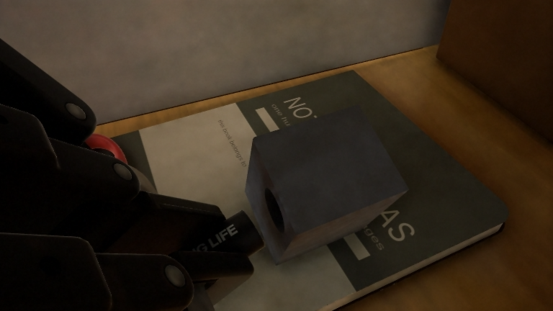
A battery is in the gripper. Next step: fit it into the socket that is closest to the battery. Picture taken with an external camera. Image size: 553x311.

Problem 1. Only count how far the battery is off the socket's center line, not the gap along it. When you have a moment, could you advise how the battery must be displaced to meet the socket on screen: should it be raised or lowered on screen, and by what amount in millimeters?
Raised, 2.8 mm

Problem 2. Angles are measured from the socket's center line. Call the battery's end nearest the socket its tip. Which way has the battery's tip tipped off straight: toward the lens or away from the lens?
Toward the lens, by 6°.

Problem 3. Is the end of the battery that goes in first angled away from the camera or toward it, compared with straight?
toward

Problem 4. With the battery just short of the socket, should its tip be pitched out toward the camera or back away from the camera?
Back away from the camera

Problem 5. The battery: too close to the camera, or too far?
Too far

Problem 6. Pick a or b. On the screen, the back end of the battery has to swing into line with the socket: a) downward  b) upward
b
